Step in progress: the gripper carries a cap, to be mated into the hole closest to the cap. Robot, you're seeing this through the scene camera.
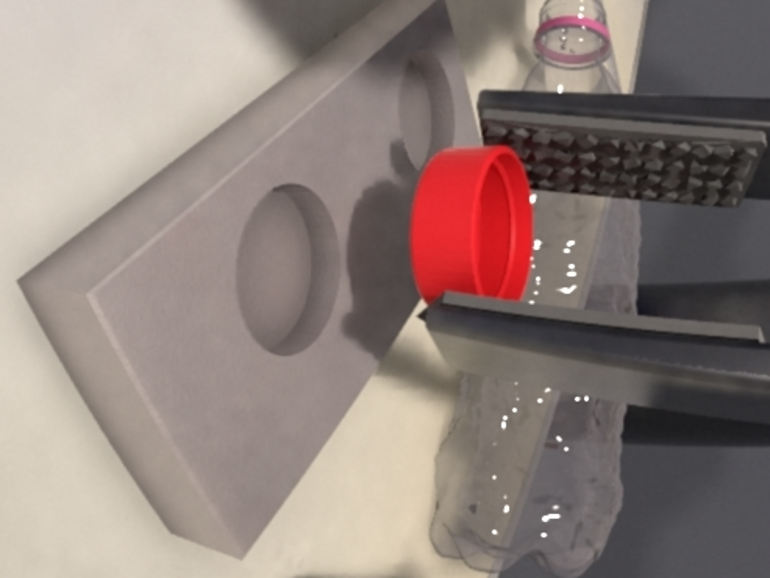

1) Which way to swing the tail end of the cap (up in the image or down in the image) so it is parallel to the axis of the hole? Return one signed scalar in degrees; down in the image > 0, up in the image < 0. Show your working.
Leading end at (446, 232)
10 mm back along its center line: (498, 233)
If it were straight, that would be at (498, 232)
The difference has a component of 0.9 px down in the image
At about 5.76 px/mm, that's 0.9 / 5.76 = 0.2 mm
Its tail end leans asin(0.2 / 10) = 1° that way, so its leading end points up in the image
Answer: -1
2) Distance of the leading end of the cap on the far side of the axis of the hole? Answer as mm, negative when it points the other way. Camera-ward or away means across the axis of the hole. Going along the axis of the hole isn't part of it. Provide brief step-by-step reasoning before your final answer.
Leading end at (446, 232), hole at (292, 270)
Gap along the axis ≈ 23.3 mm
Pushed straight in, it lands at (336, 231)
Its miss has a component of 42.3 px farther from the camera
Scale that way ≈ 3.07 px/mm
Offset = 42.3 / 3.07 = 13.8 mm
Answer: 13.8
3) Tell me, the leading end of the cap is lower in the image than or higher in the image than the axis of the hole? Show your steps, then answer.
Leading end at (446, 232), hole at (292, 270)
Gap along the axis ≈ 23.3 mm
Pushed straight in, it lands at (336, 231)
Its miss has a component of 40.0 px up in the image
Scale that way ≈ 5.34 px/mm
Offset = 40.0 / 5.34 = 7.5 mm
Answer: Higher
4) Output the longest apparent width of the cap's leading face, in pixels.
169
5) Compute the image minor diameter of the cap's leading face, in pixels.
72
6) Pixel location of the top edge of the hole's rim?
(296, 183)
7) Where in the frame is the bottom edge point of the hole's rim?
(289, 355)
